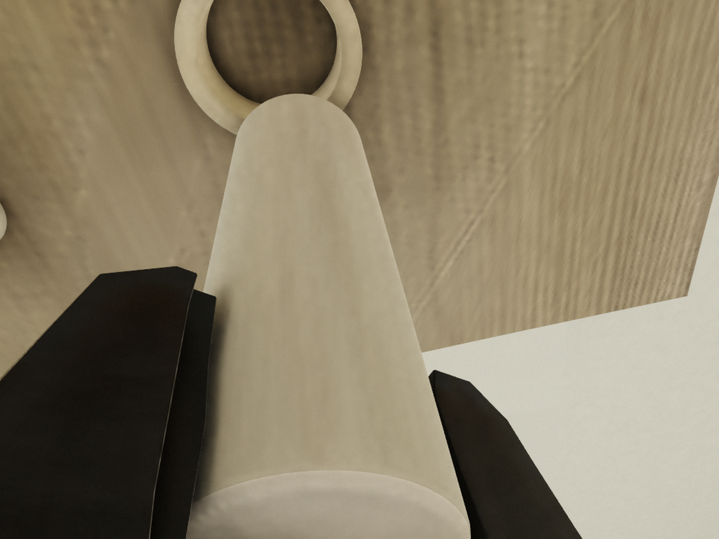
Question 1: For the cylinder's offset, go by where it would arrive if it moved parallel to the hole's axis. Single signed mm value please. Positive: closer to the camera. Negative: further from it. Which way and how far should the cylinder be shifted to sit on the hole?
19.2
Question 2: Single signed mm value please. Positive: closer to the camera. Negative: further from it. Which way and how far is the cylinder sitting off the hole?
-19.2
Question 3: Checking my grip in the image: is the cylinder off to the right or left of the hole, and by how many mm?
Right, 7.9 mm
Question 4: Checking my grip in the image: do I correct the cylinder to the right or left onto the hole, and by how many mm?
Left, 7.9 mm
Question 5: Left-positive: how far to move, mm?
7.9 mm
